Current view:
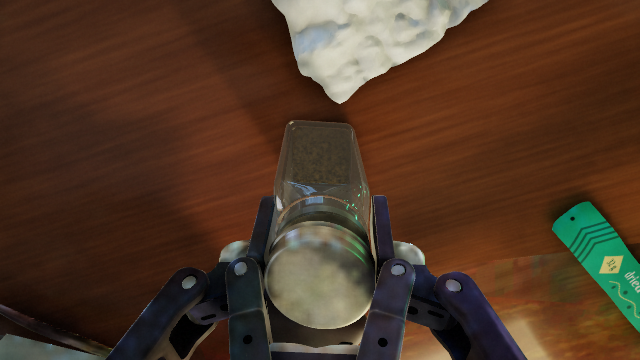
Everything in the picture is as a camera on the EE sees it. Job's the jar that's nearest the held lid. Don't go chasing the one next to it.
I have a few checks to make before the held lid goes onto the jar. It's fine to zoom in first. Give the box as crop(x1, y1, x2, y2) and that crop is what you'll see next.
crop(240, 150, 400, 310)
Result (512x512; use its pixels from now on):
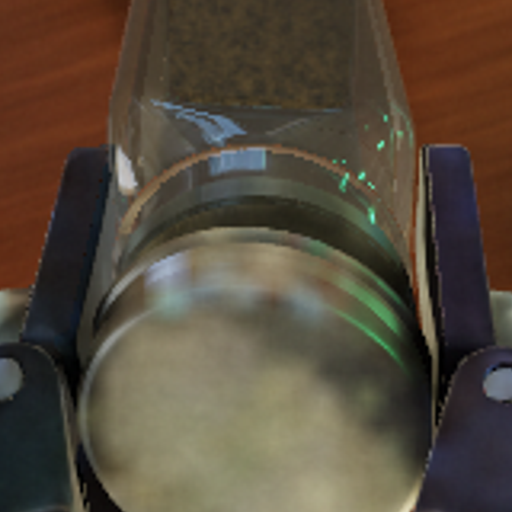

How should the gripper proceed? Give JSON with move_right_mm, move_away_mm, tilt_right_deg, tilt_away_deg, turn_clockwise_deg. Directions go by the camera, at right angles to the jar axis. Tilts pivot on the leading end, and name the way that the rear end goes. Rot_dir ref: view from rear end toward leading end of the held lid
{"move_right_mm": 0.5, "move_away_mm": -4.5, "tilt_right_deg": 5, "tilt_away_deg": 1, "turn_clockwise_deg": 0}

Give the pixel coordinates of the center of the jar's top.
[263, 337]

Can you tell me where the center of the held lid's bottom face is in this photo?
[262, 377]

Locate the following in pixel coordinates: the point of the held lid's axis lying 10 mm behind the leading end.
[258, 429]

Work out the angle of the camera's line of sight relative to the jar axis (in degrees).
38

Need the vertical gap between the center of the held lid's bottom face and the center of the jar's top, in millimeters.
3

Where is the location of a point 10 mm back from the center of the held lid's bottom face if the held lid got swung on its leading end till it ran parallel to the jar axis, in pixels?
[265, 430]

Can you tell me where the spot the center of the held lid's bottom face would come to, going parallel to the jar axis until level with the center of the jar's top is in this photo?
[261, 364]
